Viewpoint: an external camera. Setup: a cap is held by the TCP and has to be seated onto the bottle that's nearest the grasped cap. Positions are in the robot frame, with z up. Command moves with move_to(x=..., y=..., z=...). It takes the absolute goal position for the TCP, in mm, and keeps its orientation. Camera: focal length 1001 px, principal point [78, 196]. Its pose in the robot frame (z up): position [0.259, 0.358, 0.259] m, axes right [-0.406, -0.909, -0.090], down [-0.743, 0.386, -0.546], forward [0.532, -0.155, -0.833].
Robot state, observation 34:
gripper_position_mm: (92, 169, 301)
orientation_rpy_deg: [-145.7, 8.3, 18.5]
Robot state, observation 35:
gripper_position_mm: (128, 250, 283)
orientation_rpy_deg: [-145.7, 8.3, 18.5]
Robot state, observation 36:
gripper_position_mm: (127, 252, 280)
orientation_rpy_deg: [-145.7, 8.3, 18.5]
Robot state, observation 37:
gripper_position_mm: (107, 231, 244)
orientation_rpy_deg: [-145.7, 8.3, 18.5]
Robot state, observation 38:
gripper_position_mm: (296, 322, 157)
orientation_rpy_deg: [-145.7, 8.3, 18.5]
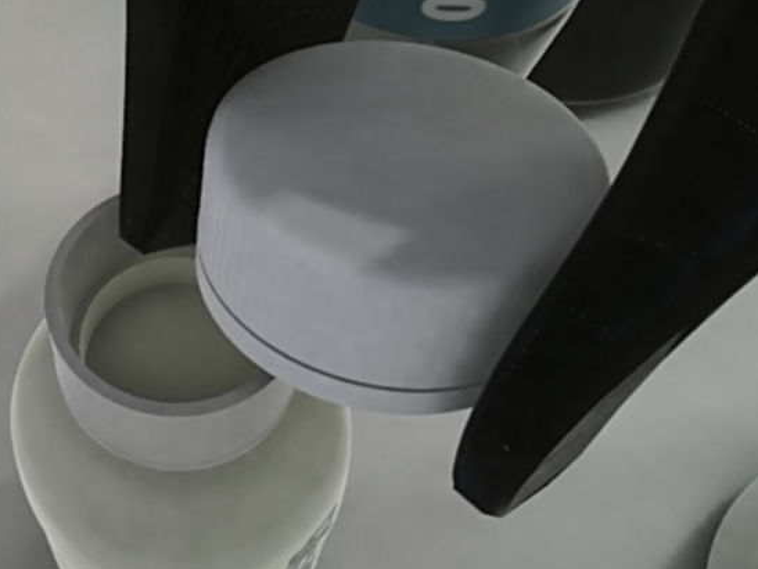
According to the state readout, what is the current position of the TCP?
(296, 322, 157)
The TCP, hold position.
move_to(x=296, y=322, z=157)
